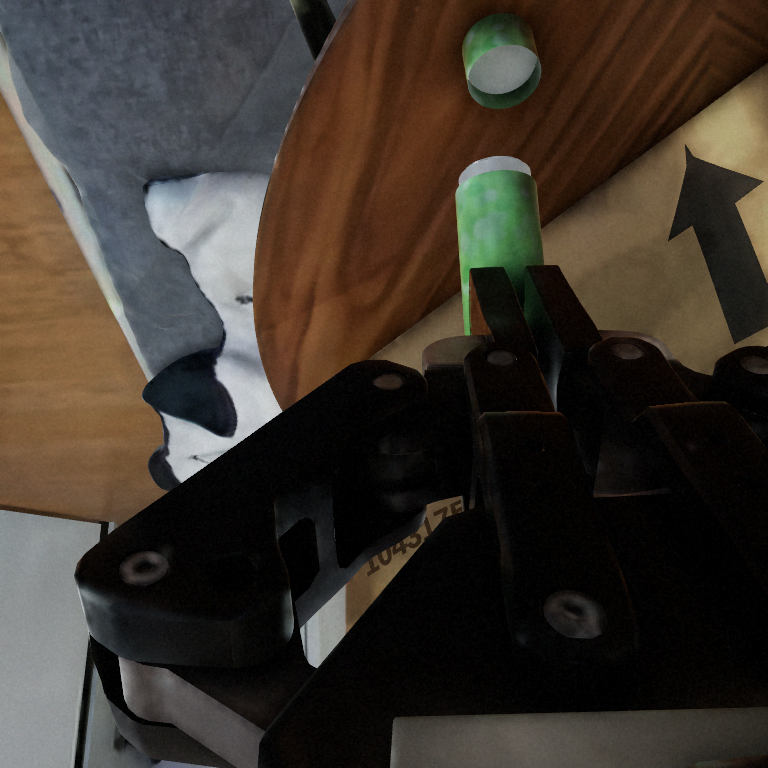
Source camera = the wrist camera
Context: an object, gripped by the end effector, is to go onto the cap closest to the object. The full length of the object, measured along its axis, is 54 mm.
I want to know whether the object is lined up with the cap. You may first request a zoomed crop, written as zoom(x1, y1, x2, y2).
zoom(220, 0, 580, 360)
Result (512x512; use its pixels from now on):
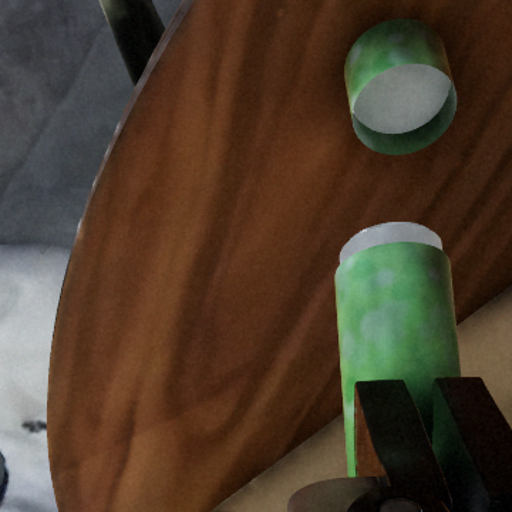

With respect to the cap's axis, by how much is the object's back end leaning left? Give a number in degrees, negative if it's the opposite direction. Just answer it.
5

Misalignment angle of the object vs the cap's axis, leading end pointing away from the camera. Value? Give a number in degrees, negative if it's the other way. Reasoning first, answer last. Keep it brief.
Leading end at (389, 245)
20 mm back along its center line: (400, 361)
If it were straight, that would be at (407, 339)
The difference has a component of 24.1 px farther from the camera
At about 4.38 px/mm, that's 24.1 / 4.38 = 5.5 mm
Its back end leans asin(5.5 / 20) = 16° that way, so its leading end points closer to the camera
Answer: -16
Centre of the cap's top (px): (400, 94)
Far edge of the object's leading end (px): (396, 270)
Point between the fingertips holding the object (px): (409, 436)
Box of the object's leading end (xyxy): [339, 217, 441, 271]
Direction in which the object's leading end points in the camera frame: [-0.05, -0.96, 0.27]
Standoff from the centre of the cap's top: 36.1 mm
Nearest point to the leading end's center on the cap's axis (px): (432, 237)
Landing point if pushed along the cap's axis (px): (362, 102)
